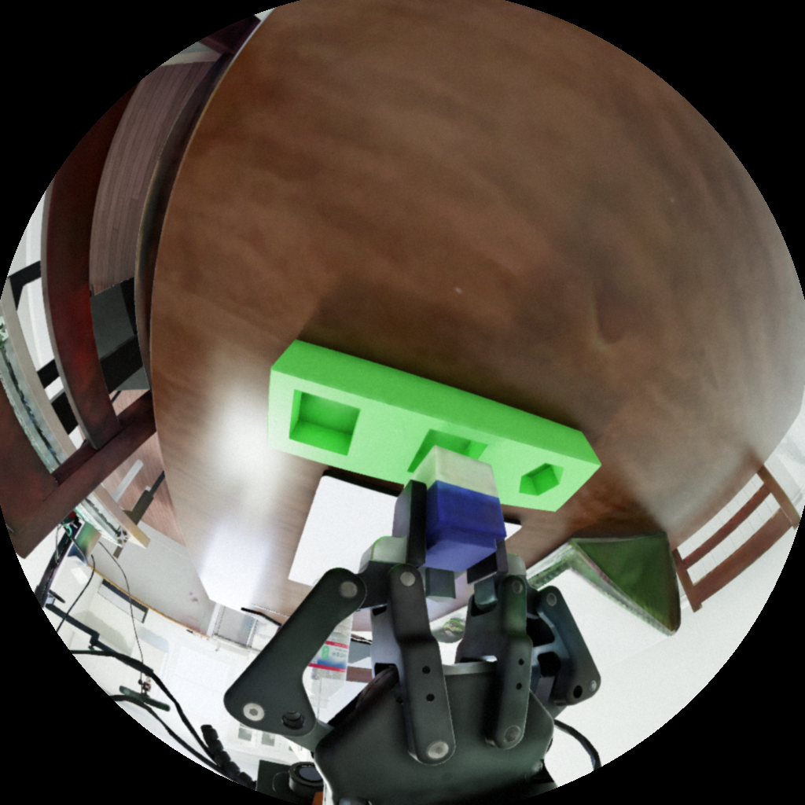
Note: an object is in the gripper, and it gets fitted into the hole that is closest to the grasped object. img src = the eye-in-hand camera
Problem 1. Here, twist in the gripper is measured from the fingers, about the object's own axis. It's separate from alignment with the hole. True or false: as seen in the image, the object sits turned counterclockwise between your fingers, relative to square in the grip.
False

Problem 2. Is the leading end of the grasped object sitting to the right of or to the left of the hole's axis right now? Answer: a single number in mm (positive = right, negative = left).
-0.7

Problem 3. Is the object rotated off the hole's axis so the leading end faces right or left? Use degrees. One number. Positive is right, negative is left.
1.0

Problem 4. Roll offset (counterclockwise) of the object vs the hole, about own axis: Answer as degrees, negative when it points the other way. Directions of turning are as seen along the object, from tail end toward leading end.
-5.8

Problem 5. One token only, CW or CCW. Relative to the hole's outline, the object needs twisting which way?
CCW

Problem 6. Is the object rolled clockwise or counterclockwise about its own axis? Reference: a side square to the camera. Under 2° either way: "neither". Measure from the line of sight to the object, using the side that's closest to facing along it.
Clockwise

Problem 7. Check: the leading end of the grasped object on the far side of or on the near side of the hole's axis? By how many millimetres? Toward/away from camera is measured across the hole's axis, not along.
Near side, 8.5 mm

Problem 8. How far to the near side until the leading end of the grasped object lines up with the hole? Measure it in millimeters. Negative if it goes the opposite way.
-8.5
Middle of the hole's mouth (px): (446, 458)
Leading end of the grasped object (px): (447, 475)
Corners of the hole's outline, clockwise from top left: (429, 428), (488, 444), (460, 483), (406, 471)
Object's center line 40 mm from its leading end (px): (452, 549)
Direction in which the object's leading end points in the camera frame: [0.04, -0.58, 0.81]
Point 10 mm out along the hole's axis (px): (448, 472)
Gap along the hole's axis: 19.2 mm
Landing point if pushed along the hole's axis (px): (443, 448)
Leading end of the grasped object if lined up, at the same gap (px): (449, 485)
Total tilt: 1.4°
